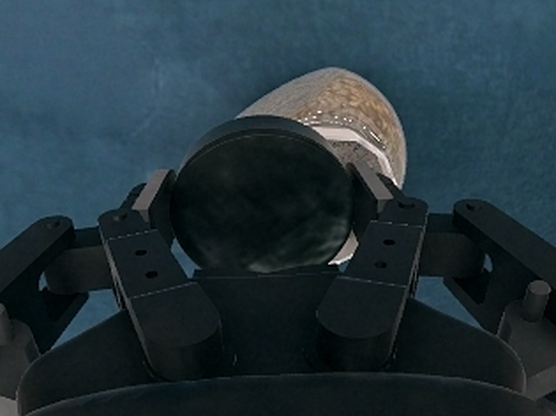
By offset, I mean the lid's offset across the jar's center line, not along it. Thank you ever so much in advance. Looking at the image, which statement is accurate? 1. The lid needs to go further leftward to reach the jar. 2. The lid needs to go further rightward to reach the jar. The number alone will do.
2
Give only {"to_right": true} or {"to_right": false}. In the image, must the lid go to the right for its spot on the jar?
{"to_right": true}
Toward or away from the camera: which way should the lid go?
Away from the camera
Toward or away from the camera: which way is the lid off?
Toward the camera
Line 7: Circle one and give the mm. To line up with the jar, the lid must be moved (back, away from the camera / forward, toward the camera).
Back, away from the camera, 14.4 mm
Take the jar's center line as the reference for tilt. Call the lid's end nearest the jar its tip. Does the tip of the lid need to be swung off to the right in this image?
No.
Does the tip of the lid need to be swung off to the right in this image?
No.
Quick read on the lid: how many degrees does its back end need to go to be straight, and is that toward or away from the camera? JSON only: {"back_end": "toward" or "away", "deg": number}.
{"back_end": "toward", "deg": 5}
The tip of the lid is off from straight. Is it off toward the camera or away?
toward
